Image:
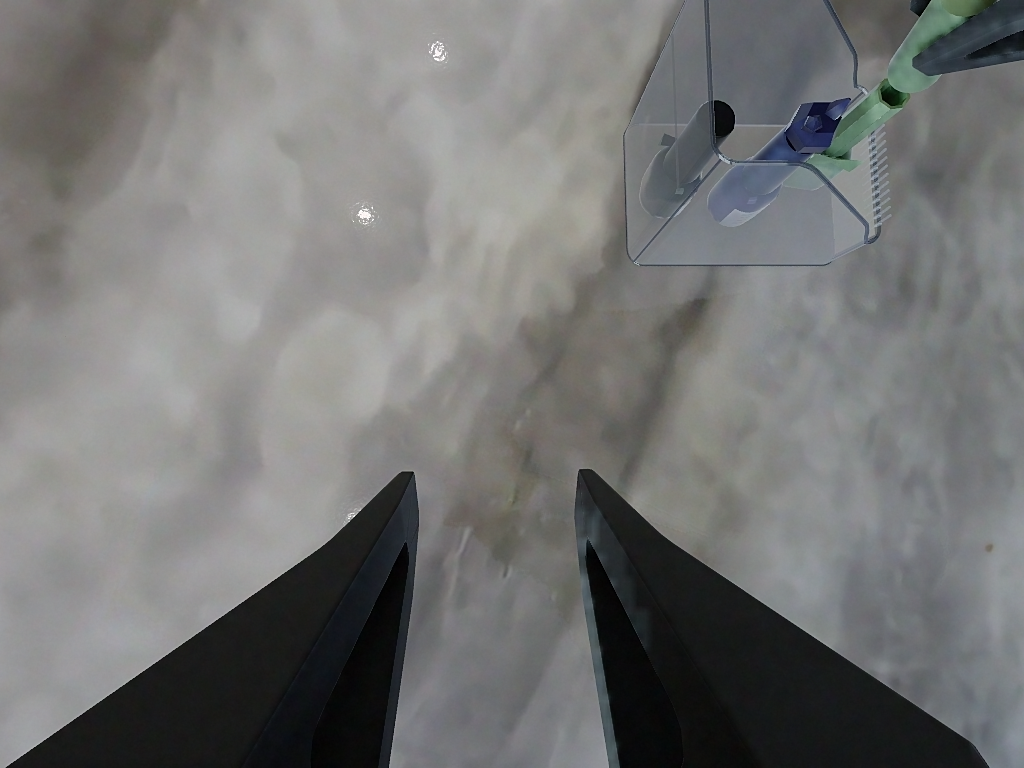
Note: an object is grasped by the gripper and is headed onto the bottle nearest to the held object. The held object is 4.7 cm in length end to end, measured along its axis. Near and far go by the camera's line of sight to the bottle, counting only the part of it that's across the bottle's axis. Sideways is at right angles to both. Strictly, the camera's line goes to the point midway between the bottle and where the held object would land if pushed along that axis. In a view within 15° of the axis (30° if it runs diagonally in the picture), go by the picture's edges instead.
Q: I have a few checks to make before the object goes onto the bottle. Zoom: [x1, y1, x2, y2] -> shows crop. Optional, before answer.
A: [784, 0, 1024, 240]
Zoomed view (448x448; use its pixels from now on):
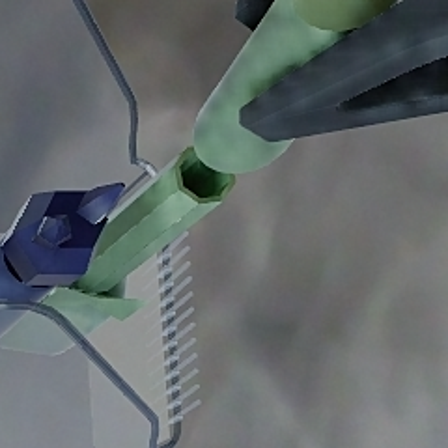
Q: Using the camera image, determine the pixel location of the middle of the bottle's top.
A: (204,173)
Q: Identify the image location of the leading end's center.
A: (243,129)
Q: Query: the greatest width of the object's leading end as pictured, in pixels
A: 108 px
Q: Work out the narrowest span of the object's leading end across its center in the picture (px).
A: 85 px
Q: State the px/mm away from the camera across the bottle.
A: 3.7
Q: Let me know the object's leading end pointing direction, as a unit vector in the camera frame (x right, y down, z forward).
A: [0.31, 0.01, 0.95]
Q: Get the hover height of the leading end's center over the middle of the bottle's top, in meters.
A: 0.0148 m
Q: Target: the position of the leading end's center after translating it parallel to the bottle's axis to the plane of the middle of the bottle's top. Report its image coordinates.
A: (195,169)
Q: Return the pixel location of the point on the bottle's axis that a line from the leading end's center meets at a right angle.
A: (252,133)
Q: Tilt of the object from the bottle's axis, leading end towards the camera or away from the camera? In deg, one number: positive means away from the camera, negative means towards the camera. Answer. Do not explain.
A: 18
